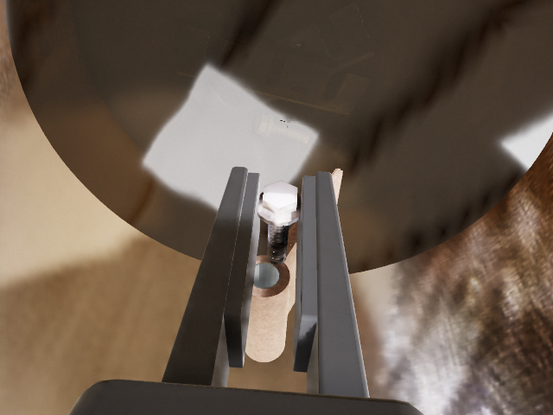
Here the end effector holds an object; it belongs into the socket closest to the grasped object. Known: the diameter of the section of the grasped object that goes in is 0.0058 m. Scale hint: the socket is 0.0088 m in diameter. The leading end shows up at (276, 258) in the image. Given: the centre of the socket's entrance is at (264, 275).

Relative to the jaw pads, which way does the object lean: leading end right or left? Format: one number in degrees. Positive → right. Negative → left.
0
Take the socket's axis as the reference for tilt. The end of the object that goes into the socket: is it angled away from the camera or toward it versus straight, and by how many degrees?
Away from the camera, 3°
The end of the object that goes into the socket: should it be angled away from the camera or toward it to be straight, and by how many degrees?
Toward the camera, 3°
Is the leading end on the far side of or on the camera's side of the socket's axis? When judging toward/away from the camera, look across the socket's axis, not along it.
Far side
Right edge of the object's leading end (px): (286, 258)
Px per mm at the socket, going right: 3.4
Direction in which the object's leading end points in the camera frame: [-0.03, 0.68, 0.73]
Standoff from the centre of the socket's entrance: 2.3 mm
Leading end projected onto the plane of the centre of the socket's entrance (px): (276, 263)
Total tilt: 3 degrees
